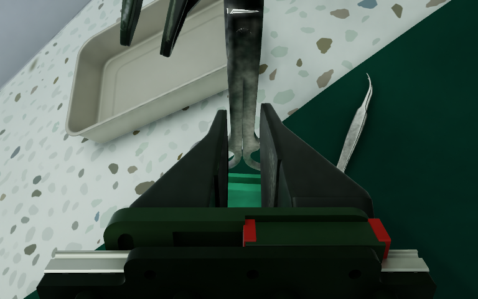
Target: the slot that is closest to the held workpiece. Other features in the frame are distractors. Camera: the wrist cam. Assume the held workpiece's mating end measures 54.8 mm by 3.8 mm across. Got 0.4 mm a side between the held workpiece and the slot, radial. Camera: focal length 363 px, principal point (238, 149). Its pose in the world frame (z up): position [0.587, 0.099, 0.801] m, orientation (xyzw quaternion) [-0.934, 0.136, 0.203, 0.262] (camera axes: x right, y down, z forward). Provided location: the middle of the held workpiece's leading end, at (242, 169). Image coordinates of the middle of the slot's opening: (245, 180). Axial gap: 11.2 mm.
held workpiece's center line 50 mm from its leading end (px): (242, 111)
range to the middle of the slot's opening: 20.8 cm
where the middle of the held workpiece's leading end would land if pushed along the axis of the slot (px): (241, 182)
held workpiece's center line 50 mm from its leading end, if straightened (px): (249, 96)
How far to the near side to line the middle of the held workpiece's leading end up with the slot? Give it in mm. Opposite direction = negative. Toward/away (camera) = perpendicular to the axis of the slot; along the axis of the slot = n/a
-1.7
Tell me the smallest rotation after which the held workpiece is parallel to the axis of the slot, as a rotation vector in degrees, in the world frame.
[-9, 5, 5]
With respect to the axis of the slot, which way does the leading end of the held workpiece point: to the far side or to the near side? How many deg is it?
far side, 11°
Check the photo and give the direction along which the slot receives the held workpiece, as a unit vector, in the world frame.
[-0.52, -0.17, -0.84]
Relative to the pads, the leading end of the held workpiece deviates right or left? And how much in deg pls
right, 1°
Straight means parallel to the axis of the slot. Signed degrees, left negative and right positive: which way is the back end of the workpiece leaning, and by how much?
-2°
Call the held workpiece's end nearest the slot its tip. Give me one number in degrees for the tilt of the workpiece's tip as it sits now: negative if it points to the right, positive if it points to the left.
-2°
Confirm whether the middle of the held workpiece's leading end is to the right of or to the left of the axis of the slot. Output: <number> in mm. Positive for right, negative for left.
-2.4
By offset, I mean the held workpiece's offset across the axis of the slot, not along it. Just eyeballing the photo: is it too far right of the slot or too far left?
It's too far left.
